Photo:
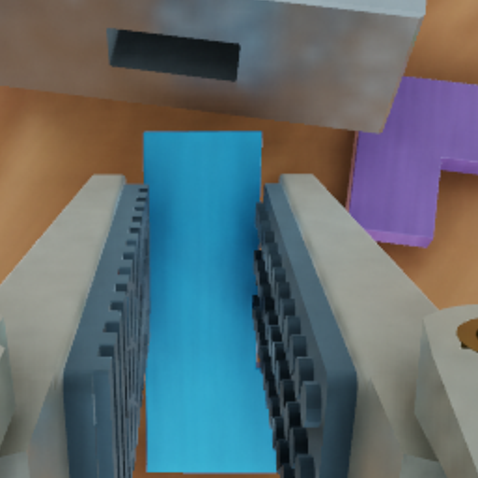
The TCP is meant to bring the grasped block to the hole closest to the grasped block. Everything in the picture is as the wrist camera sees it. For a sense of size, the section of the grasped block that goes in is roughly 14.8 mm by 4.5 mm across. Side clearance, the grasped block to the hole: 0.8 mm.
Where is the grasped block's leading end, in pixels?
(202, 132)
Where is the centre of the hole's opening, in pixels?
(172, 55)
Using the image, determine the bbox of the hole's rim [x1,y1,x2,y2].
[106, 27, 240, 81]
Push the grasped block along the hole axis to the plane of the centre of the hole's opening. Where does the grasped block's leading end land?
(208, 96)
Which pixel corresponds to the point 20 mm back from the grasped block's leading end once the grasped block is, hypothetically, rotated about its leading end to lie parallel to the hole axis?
(177, 266)
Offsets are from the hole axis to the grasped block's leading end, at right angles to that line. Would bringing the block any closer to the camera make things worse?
No
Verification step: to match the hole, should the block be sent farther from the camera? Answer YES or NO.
NO
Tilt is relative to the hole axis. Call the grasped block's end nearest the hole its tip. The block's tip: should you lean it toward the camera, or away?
away
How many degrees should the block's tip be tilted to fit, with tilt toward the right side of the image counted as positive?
12°
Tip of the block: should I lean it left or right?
Right.
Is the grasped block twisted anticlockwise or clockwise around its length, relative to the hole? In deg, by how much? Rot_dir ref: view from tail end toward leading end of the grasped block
2° clockwise
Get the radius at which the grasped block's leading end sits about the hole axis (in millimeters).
7.7
